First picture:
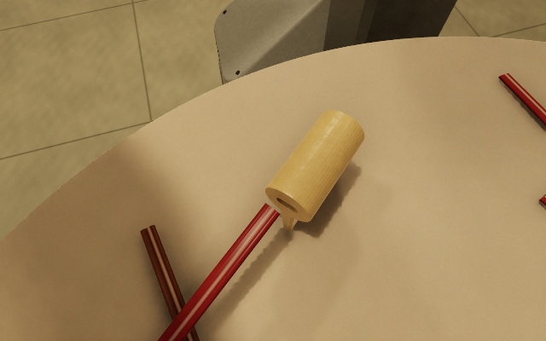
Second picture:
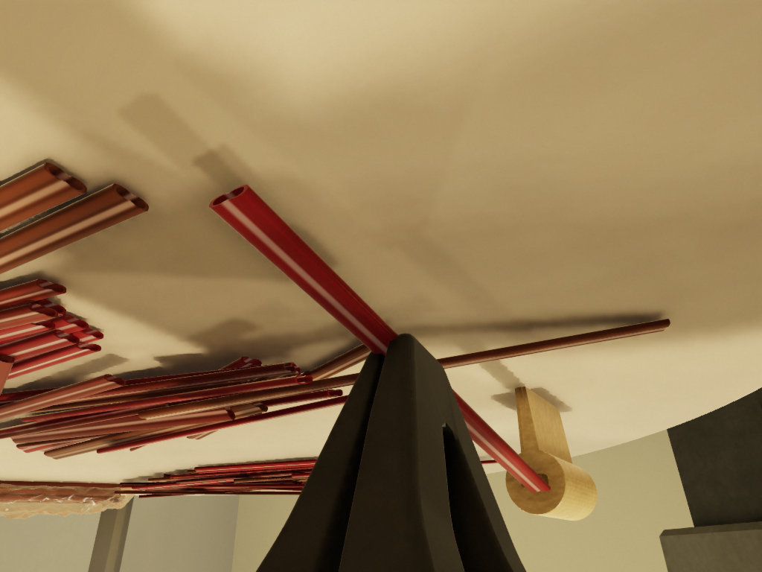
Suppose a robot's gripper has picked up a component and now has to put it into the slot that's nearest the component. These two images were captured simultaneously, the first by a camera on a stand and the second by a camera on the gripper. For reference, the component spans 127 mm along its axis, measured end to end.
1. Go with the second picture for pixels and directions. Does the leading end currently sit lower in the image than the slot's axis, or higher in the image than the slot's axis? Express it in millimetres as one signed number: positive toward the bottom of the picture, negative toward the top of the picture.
1.6

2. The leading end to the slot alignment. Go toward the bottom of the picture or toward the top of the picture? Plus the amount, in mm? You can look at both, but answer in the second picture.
up, 1.6 mm

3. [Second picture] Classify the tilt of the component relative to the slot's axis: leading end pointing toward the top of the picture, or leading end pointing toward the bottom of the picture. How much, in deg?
down, 10°

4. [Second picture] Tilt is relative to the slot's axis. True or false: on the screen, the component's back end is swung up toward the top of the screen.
True

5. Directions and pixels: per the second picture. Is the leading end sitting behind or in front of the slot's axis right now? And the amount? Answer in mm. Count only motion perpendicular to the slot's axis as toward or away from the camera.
in front, 3.4 mm

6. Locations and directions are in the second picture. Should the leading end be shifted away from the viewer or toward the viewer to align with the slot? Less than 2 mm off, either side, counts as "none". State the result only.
away

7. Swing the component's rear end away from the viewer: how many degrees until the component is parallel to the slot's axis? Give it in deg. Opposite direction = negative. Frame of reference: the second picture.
0

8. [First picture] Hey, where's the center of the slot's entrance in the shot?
[287, 205]

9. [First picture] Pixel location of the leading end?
[272, 208]

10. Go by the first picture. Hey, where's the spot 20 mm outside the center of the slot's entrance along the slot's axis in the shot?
[251, 255]

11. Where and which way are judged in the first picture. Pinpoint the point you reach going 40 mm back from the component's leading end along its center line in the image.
[191, 313]

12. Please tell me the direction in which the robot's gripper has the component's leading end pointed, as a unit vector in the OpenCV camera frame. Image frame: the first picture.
[0.61, -0.77, 0.18]

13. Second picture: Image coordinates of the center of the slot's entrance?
[534, 481]

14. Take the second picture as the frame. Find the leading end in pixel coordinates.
[539, 488]

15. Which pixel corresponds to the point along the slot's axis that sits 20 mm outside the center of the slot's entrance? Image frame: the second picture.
[509, 473]

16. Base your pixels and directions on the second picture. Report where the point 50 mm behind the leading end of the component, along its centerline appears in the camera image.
[474, 427]

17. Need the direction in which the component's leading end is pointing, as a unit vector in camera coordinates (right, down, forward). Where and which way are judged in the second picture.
[0.50, 0.54, 0.68]

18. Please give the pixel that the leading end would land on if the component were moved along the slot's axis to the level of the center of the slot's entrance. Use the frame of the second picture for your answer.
[544, 490]

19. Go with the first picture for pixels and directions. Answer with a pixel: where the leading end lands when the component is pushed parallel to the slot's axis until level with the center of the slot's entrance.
[280, 198]
